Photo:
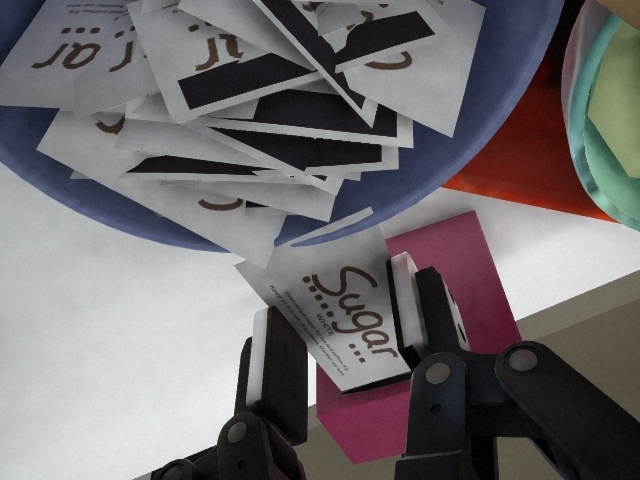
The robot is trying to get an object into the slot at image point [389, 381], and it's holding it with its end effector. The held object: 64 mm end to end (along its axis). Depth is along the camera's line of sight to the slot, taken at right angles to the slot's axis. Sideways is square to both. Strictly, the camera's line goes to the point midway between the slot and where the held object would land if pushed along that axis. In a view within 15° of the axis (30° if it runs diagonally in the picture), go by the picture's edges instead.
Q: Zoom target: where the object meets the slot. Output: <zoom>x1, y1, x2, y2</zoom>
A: <zoom>210, 170, 520, 480</zoom>
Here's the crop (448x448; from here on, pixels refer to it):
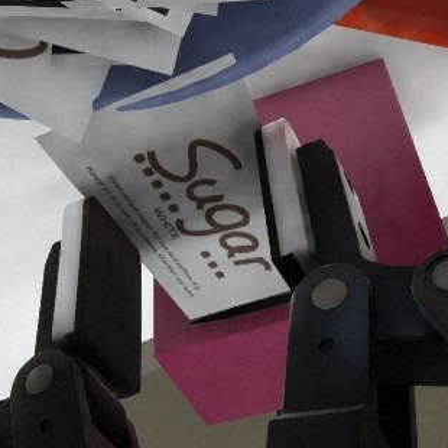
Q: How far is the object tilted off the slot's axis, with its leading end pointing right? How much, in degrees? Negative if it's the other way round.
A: 1
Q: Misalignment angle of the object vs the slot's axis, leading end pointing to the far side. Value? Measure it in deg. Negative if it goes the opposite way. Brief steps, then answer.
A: Leading end at [255, 300]
50 mm back along its center line: [161, 148]
If it were straight, that would be at [170, 156]
The difference has a component of 11.7 px to the far side
At about 3.22 px/mm, that's 11.7 / 3.22 = 3.6 mm
Its rear end leans asin(3.6 / 50) = 4° that way, so its leading end points to the near side
Final answer: -4
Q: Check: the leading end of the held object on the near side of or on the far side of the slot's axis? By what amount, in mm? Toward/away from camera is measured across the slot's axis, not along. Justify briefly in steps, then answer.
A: Leading end at [255, 300], slot at [259, 305]
Gap along the axis ≈ 10.8 mm
Pushed straight in, it lands at [270, 325]
Its miss has a component of 23.2 px to the near side
Scale that way ≈ 3.4 px/mm
Offset = 23.2 / 3.4 = 6.8 mm
Final answer: 6.8 mm to the near side
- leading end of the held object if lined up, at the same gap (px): [244, 280]
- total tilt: 4 degrees
